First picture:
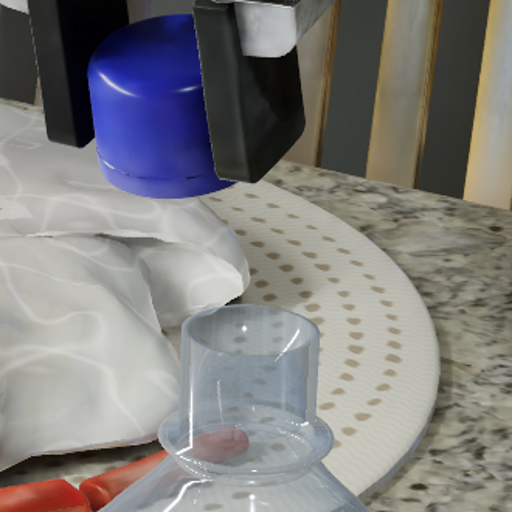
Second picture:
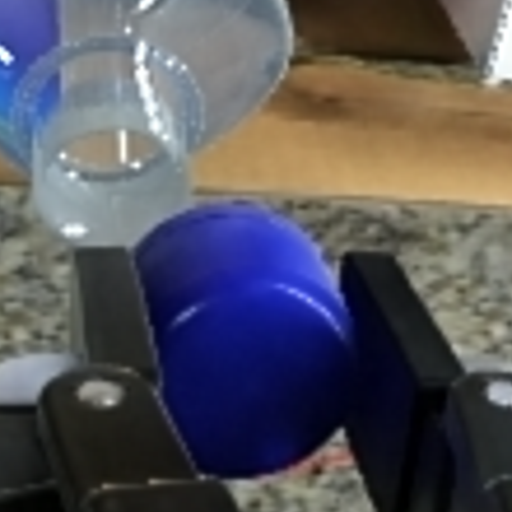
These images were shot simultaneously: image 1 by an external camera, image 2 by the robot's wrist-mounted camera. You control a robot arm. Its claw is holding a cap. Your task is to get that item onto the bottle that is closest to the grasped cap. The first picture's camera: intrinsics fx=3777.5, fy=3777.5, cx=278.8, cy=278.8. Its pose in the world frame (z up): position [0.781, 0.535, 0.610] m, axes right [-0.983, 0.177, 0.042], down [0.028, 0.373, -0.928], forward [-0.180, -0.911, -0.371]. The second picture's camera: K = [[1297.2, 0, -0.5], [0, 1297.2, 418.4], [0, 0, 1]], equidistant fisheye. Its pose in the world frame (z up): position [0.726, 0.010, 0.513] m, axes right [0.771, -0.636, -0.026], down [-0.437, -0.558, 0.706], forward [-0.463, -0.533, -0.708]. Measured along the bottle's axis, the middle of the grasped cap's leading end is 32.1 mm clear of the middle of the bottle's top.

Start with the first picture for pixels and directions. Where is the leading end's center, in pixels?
(183, 155)

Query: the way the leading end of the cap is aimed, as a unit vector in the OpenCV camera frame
[0.10, 0.84, 0.53]

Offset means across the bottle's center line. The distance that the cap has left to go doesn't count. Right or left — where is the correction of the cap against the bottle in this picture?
Right

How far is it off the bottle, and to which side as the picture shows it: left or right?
13 mm to the left

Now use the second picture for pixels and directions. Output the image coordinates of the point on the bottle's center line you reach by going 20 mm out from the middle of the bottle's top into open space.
(118, 269)

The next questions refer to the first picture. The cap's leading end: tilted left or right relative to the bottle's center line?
Right

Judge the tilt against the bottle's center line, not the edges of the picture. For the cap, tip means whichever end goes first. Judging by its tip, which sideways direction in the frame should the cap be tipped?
Left

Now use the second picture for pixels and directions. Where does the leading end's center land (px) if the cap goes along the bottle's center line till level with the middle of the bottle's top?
(199, 173)

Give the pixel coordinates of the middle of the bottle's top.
(112, 189)

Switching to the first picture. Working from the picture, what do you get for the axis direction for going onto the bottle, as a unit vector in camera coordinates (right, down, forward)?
[-0.04, 0.93, 0.37]

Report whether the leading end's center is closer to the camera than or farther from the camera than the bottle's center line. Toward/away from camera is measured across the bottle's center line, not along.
Farther

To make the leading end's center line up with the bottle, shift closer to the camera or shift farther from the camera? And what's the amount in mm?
Closer, 3 mm

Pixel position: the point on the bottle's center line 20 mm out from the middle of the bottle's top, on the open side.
(255, 228)

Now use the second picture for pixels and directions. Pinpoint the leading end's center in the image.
(221, 306)

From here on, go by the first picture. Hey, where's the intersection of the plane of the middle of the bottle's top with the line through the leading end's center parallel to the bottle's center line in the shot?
(177, 321)

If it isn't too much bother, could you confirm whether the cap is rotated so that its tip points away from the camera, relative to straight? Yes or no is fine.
Yes

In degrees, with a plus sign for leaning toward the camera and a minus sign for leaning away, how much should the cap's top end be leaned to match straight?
-10°

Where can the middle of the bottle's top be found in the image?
(250, 330)

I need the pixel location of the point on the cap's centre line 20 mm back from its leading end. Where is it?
(171, 58)
